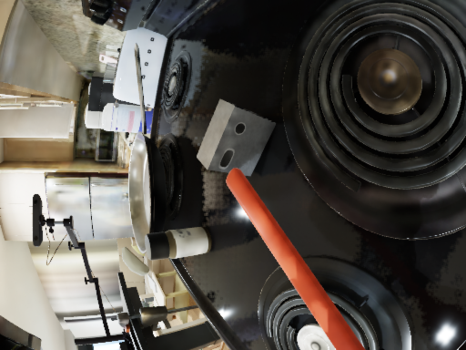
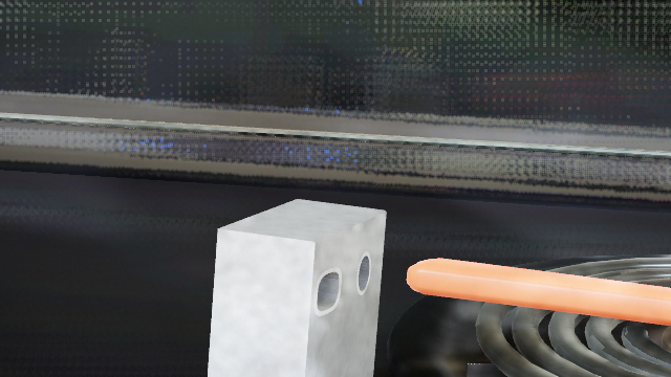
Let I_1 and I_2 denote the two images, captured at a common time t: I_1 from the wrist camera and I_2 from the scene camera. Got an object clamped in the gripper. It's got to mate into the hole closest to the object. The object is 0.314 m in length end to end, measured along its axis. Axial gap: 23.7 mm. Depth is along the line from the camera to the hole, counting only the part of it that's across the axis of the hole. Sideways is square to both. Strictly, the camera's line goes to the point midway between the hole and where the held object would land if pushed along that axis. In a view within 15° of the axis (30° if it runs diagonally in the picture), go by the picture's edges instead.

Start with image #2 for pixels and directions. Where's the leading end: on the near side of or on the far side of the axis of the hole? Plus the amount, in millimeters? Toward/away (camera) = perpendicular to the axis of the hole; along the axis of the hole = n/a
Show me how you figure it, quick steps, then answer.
Image #2: leading end at (412, 273), hole at (328, 291)
Image #1: leading end at (231, 173), hole at (226, 158)
Let g be the gap along the axis, d the offset away from image #2's camera, and s the offset downward in image #2
s ≈ -7.7 mm
In image #2 it looks 21.2 mm out along the axis: 0.95 g + 0.3 d = 21.2
In image #1 it looks 6.4 mm across the axis (down is positive): -0.97 d - 0.23 s = 6.4
Solving: g = 23.8 mm, d = -4.8 mm
Answer: 4.8 mm to the near side

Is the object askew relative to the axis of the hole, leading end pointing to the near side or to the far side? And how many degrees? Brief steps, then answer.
If it were straight, the object would be seen about 74° from end-on
It's seen about 66° from end-on
Its rear end leans 74 - 66 = 8° to the near side, so its leading end points to the far side
Answer: 8° to the far side

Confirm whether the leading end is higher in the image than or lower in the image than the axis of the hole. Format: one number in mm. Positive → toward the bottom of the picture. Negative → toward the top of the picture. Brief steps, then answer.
Leading end at (412, 273), hole at (328, 291)
Gap along the axis ≈ 23.7 mm
Pushed straight in, it lands at (326, 261)
Its miss has a component of 29.0 px toward the top of the picture
Scale that way ≈ 3.79 px/mm
Offset = 29.0 / 3.79 = 7.7 mm
Answer: -7.7
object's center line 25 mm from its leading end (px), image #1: (244, 193)
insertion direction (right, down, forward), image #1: [-0.50, -0.50, 0.70]
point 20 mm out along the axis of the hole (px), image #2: (400, 301)
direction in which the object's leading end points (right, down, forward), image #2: [-0.90, -0.10, 0.43]
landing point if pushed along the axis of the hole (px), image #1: (218, 160)

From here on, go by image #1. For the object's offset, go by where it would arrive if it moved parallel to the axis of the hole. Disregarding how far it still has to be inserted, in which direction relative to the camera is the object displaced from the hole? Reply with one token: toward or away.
toward

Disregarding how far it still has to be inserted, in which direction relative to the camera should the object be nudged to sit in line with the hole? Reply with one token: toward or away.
away
